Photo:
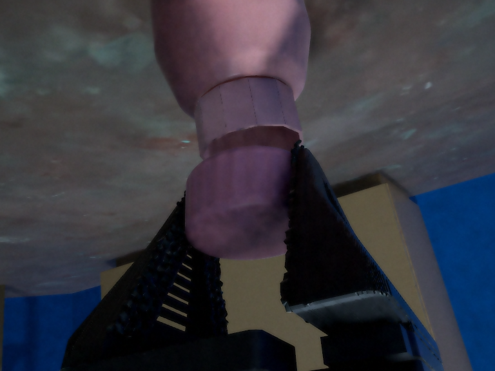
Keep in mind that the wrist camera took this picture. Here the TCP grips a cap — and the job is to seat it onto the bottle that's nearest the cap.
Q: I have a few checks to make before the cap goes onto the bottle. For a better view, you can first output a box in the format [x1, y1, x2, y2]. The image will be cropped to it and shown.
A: [80, 20, 340, 280]
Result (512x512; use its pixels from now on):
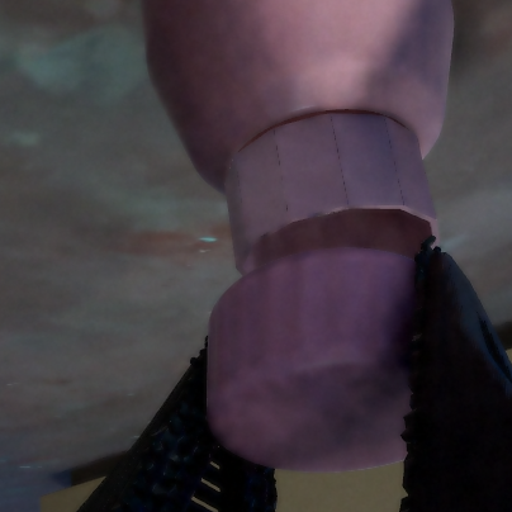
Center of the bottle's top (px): [339, 255]
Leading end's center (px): [333, 318]
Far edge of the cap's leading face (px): [342, 375]
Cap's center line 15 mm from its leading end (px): [338, 379]
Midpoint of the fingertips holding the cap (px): [332, 311]
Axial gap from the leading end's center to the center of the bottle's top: 17 mm
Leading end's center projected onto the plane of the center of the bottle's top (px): [320, 248]
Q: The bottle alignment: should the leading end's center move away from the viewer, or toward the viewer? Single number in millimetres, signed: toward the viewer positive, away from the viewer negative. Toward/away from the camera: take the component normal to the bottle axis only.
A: -5
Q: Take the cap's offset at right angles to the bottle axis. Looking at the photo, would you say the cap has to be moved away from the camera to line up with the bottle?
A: Yes
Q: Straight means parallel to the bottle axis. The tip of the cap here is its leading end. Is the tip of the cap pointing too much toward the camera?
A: No
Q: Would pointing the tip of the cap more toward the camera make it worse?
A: No
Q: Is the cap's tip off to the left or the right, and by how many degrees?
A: The right, 4.0°
